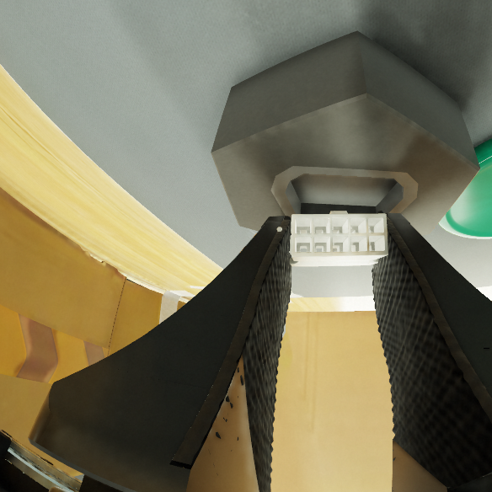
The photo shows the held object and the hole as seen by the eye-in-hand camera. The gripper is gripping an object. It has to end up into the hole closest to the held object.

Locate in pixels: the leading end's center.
(334, 219)
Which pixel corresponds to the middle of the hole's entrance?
(343, 202)
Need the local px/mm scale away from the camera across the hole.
1.7
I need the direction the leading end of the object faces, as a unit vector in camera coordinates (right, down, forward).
[-0.01, -0.97, 0.24]
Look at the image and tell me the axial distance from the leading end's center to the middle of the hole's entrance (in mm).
8.8 mm
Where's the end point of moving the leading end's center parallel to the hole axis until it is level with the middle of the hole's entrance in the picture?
(334, 191)
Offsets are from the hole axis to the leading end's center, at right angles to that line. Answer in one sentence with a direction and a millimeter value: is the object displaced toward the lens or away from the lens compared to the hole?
It is displaced 5.9 mm toward the lens.
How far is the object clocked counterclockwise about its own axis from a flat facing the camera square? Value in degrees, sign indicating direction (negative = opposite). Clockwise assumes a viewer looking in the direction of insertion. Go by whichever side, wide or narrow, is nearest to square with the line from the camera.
-6
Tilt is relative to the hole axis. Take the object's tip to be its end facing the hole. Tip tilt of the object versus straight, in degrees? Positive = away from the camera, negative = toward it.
-15°
